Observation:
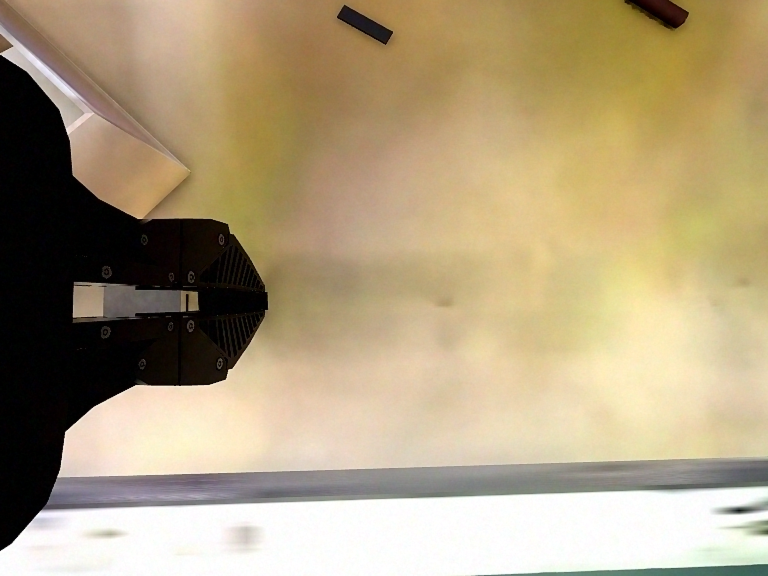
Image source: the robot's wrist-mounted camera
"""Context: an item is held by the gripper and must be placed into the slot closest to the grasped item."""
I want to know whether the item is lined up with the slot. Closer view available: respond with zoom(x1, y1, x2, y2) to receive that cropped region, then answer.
zoom(160, 250, 260, 350)
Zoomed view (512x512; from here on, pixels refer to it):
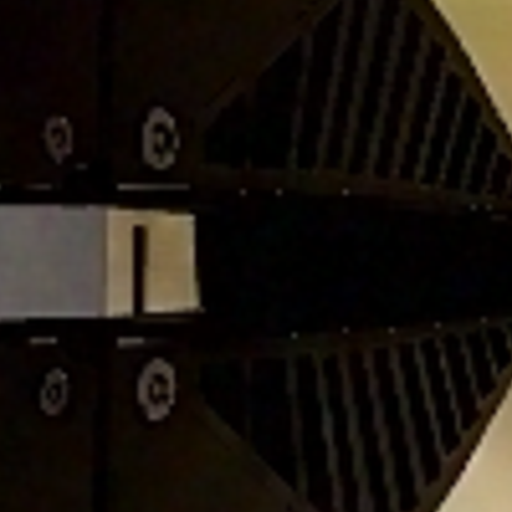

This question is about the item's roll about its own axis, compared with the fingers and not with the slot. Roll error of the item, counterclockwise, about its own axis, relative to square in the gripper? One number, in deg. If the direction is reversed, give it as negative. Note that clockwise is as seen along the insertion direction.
9

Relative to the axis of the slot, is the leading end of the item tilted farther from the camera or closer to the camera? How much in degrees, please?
farther, 1°

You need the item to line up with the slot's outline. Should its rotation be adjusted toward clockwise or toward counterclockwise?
It should be adjusted toward clockwise.

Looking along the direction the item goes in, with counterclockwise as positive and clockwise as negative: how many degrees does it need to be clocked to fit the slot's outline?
-11°

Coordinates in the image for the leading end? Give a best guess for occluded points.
[197, 260]

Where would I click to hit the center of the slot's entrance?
[138, 286]

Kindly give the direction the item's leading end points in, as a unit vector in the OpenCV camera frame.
[-1.00, 0.00, -0.01]

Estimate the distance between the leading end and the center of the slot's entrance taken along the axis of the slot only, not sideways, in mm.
5 mm

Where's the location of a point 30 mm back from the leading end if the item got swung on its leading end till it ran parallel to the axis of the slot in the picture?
[478, 254]

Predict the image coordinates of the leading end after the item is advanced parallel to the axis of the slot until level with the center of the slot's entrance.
[149, 261]
